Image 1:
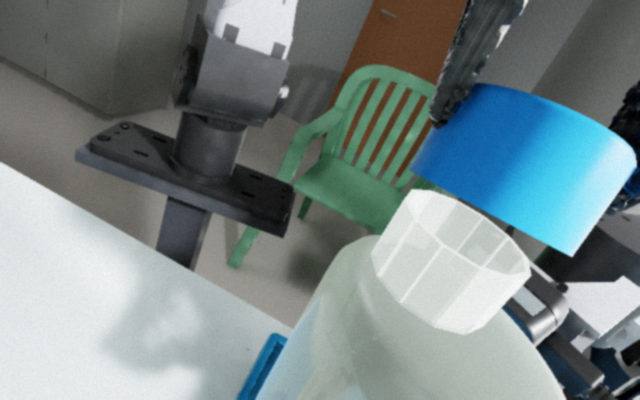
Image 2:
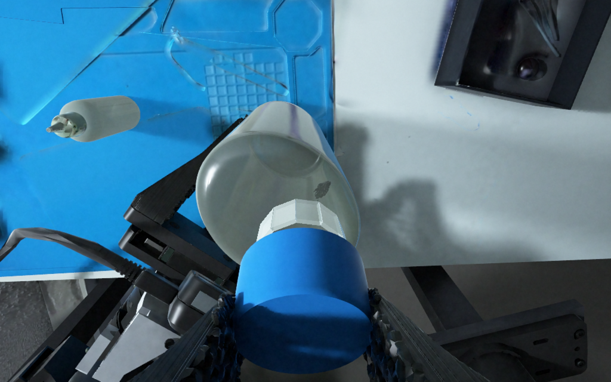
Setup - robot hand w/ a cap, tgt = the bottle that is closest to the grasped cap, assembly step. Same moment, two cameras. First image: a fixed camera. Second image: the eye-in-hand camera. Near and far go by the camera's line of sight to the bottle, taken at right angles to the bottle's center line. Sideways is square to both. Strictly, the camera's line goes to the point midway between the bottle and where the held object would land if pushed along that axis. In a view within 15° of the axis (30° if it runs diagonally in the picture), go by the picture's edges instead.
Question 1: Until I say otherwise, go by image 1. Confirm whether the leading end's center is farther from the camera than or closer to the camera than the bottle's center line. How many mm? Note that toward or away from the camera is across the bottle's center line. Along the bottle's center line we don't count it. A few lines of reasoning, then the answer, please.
Image 1: leading end at (482, 209), bottle at (466, 228)
Image 2: leading end at (302, 274), bottle at (302, 264)
Let g be the gap along the axis, d the offset away from image 1's camera, and s the offset to the right in image 1
s ≈ 0.3 mm
In image 1 it looks 5.7 mm out along the axis: 0.94 g + 0.34 d = 5.7
In image 2 it looks 2.9 mm out along the axis: 0.52 g + 0.81 d - 0.28 s = 2.9
Solving: g = 6.2 mm, d = -0.3 mm
Answer: closer, 0.3 mm

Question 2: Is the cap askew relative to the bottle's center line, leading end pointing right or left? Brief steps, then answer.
Leading end at (482, 209)
20 mm back along its center line: (533, 130)
If it were straight, that would be at (541, 131)
The difference has a component of 8.1 px left
At about 5.15 px/mm, that's 8.1 / 5.15 = 1.6 mm
Its back end leans asin(1.6 / 20) = 5° that way, so its leading end points right
Answer: right

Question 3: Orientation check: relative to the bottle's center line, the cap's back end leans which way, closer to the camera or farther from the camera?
farther
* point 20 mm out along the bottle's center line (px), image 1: (521, 156)
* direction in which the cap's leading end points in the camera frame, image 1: [-0.46, 0.87, 0.19]
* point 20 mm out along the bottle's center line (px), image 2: (303, 303)
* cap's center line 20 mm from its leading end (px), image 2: (303, 333)
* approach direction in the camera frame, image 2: [-0.03, -0.32, 0.95]
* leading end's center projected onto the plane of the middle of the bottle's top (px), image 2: (301, 263)
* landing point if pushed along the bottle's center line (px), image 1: (467, 229)
